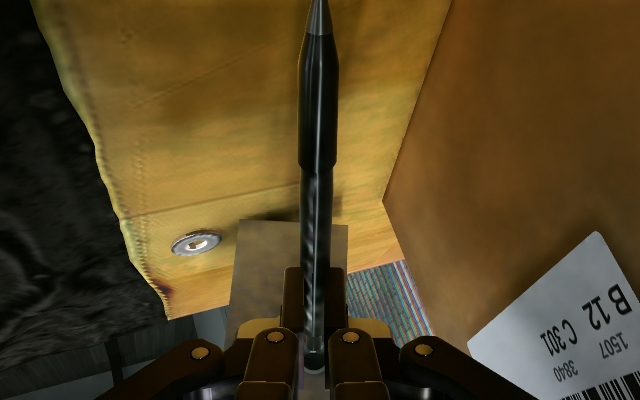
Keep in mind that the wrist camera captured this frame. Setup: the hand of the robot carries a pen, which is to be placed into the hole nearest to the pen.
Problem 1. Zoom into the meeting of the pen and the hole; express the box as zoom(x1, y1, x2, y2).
zoom(260, 290, 360, 390)
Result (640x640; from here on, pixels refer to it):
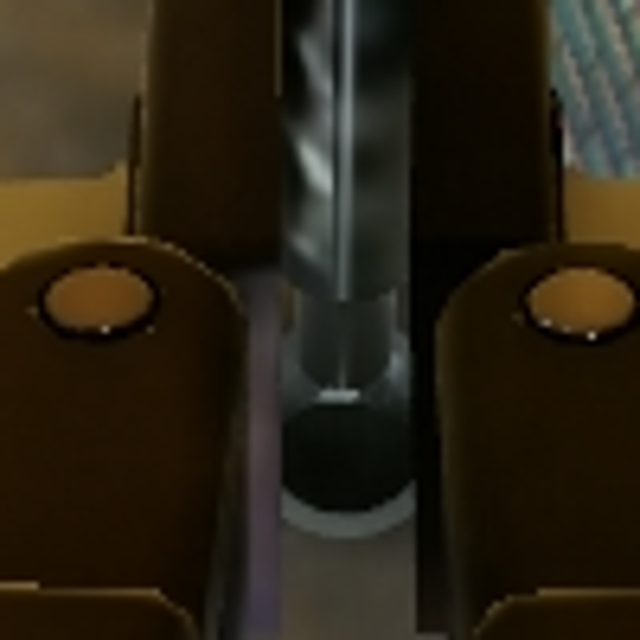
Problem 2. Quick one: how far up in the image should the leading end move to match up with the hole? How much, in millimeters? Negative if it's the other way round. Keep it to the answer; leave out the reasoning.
-4.2
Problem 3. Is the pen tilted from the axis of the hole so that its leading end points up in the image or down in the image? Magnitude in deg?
down, 20.2 deg
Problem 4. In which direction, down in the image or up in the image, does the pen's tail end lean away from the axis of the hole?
up
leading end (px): (344, 348)
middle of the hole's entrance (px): (345, 425)
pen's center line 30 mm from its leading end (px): (349, 56)
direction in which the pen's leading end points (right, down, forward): [-0.02, 0.72, 0.70]
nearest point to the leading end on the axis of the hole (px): (345, 418)
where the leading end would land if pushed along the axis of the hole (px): (343, 356)
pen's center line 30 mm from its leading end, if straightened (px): (352, 235)
